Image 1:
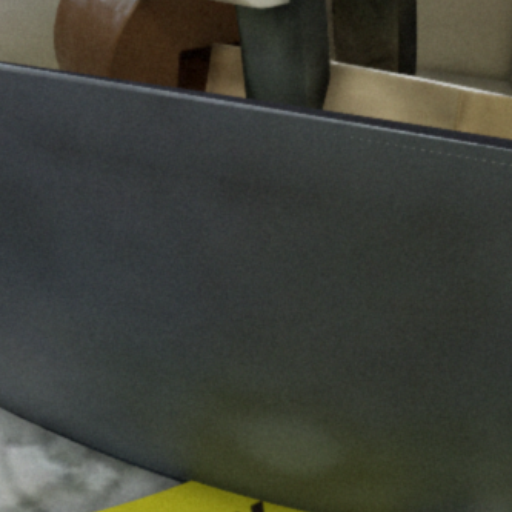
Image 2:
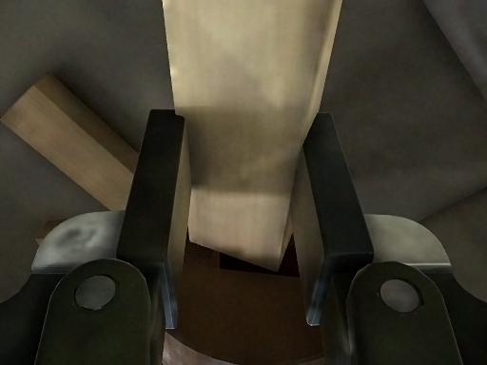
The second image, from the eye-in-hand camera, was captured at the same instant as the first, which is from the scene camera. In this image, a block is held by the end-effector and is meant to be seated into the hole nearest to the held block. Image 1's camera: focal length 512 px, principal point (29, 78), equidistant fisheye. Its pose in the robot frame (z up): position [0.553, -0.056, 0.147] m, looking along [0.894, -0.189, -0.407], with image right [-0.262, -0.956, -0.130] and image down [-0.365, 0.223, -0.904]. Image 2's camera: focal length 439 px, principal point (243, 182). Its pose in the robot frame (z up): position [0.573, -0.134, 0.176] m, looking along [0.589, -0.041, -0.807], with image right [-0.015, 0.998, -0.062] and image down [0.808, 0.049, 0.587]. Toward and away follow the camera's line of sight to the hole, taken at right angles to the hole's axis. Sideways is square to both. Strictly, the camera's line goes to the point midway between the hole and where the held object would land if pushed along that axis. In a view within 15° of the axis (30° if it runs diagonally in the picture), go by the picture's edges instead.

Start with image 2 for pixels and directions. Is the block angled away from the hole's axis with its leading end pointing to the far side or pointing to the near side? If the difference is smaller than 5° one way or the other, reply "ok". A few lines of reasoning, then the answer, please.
If it were straight, the block would be seen about 47° from end-on
It's seen about 33° from end-on
Its back end leans 47 - 33 = 14° to the near side, so its leading end points to the far side
Answer: far side
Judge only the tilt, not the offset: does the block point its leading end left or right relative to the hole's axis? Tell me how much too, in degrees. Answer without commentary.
left, 2°
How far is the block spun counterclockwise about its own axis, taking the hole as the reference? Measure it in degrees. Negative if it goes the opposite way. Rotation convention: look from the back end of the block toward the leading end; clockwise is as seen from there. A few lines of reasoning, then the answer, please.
Across its leading end, its midline runs from (200, 221) to (285, 250)
Matched to the hole, that would run from (196, 229) to (287, 242)
So it's rolled about 13° clockwise
Answer: -13
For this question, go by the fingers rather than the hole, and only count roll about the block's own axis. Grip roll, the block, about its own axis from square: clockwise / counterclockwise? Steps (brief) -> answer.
Across its leading end, its midline runs from (200, 221) to (285, 250)
Square in the fingers, that would run from (195, 235) to (287, 235)
So it's rolled about 22° clockwise
Answer: clockwise
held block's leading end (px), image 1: (245, 74)
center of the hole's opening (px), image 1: (218, 71)
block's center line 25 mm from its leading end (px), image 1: (303, 88)
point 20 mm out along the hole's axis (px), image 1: (261, 99)
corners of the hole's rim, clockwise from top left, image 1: (179, 50), (257, 38), (251, 89), (176, 106)
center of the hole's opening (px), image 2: (260, 251)
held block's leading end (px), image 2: (242, 235)
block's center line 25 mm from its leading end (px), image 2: (245, 176)
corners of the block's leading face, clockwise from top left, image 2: (210, 202), (293, 229), (277, 273), (188, 242)
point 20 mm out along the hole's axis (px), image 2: (263, 195)
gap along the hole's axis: 5.8 mm
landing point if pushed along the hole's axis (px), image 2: (241, 250)
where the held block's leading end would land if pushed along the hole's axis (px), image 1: (233, 66)
